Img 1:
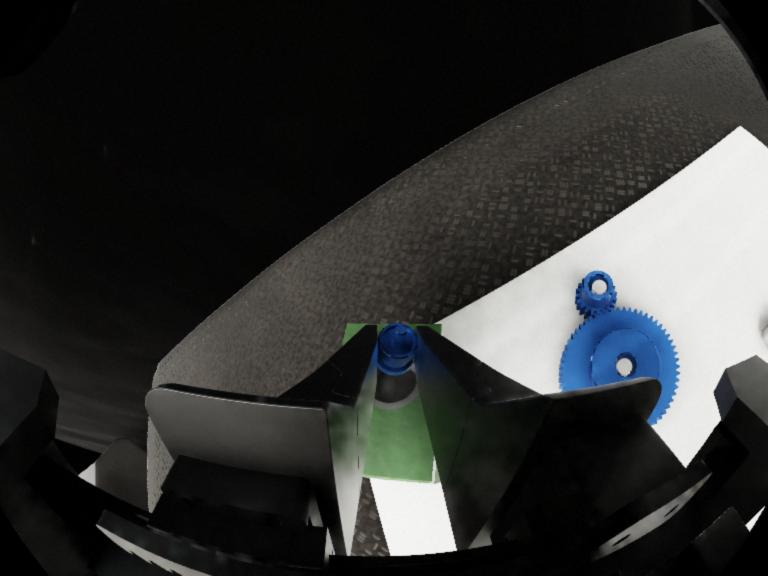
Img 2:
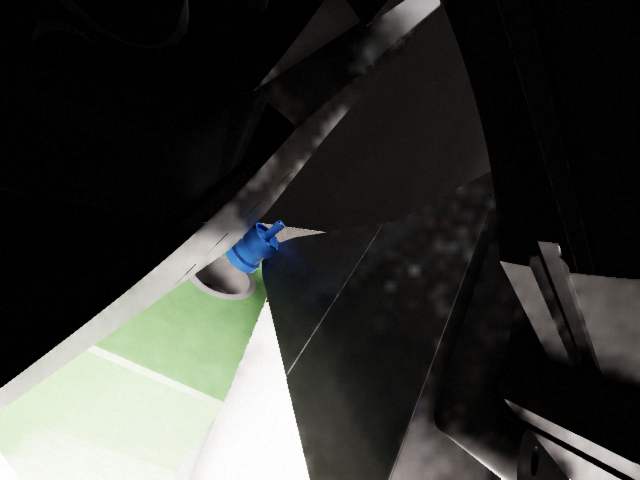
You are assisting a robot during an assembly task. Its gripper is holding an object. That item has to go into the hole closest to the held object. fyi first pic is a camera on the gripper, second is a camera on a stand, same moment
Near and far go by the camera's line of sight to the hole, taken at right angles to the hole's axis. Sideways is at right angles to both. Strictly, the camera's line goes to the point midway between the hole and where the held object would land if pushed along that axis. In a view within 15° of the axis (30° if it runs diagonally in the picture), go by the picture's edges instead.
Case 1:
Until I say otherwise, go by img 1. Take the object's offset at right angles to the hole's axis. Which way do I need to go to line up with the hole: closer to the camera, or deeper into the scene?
Closer to the camera.
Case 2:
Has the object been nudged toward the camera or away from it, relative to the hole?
Away from it
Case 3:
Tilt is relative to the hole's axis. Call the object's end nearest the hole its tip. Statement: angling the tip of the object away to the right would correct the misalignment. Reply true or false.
true
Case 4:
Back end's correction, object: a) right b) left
b
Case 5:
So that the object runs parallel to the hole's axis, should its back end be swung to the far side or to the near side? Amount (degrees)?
Far side, 8°
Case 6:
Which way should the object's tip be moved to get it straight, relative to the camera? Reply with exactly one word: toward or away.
toward
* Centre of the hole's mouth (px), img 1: (390, 377)
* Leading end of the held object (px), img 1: (393, 357)
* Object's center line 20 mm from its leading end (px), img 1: (400, 333)
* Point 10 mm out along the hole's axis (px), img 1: (385, 367)
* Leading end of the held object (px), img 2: (240, 259)
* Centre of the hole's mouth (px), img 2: (223, 274)
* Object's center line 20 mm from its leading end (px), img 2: (277, 227)
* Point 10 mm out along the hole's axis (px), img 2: (236, 253)
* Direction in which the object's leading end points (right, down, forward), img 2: [-0.77, 0.62, 0.15]
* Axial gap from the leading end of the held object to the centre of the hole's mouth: 5.6 mm
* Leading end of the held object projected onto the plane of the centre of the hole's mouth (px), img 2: (233, 269)
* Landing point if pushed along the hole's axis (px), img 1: (396, 363)
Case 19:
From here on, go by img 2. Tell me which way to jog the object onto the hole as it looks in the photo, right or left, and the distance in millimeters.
Left, 2.2 millimeters
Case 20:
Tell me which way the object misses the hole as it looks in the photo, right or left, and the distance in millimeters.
Right, 2.2 millimeters
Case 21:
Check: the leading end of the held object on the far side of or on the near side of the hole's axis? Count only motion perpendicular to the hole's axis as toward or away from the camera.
Far side
